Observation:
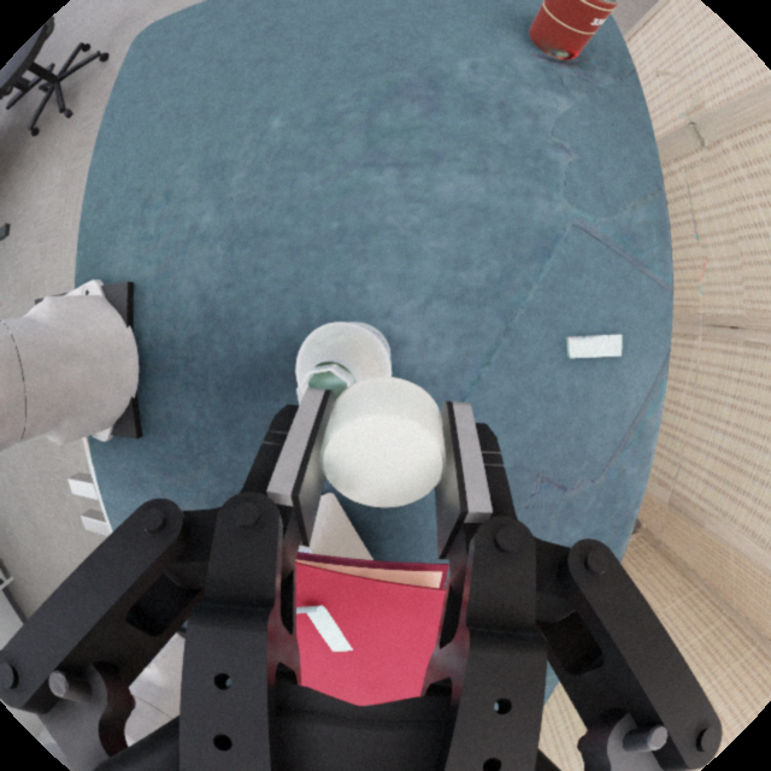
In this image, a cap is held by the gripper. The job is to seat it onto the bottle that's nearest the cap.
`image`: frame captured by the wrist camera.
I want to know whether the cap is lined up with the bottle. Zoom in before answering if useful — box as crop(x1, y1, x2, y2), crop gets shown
crop(250, 280, 520, 550)
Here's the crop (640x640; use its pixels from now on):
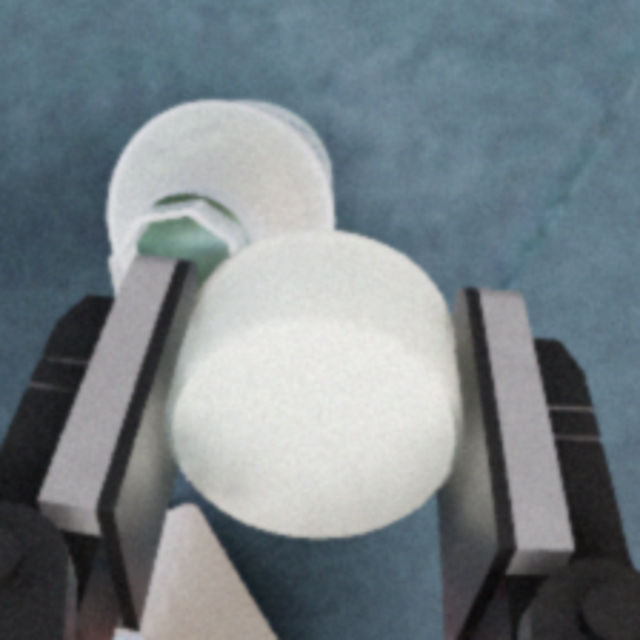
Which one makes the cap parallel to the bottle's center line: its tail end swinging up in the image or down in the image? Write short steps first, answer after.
Leading end at (319, 348)
10 mm back along its center line: (315, 402)
If it were straight, that would be at (318, 377)
The difference has a component of 26.8 px down in the image
At about 8.7 px/mm, that's 26.8 / 8.7 = 3.1 mm
Its tail end leans asin(3.1 / 10) = 18° that way, so its leading end points up in the image
Answer: up
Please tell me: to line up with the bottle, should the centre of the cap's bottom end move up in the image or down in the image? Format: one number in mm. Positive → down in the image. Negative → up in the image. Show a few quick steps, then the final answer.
Leading end at (319, 348), bottle at (175, 276)
Gap along the axis ≈ 53.6 mm
Pushed straight on, it lands at (323, 260)
Its miss has a component of 17.1 px up in the image
Scale that way ≈ 5.33 px/mm
Offset = 17.1 / 5.33 = 3.2 mm
Answer: 3.2
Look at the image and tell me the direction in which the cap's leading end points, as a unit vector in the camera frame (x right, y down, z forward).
[0.04, -0.48, 0.88]
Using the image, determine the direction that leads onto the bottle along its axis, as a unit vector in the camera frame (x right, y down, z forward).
[0.01, -0.18, 0.98]
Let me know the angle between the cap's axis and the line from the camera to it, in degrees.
36
